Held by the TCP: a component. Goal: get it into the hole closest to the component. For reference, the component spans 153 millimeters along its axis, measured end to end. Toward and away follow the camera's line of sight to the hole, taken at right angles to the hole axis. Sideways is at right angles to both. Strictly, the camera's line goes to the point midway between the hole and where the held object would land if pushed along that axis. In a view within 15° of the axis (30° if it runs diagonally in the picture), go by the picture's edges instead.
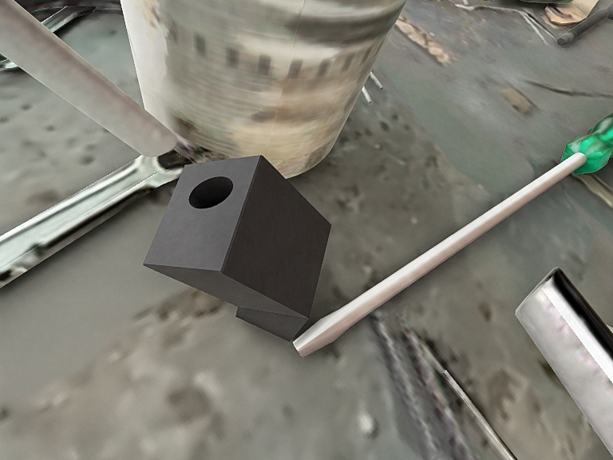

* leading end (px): [161, 147]
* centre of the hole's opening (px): [210, 192]
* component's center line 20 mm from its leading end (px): [83, 87]
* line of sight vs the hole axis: 55°
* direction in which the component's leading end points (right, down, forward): [0.49, 0.44, 0.75]
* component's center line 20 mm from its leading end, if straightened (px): [83, 87]
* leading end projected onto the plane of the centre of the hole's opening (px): [218, 191]
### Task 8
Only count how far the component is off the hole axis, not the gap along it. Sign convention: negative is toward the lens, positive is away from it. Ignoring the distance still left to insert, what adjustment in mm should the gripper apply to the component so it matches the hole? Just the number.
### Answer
2.9
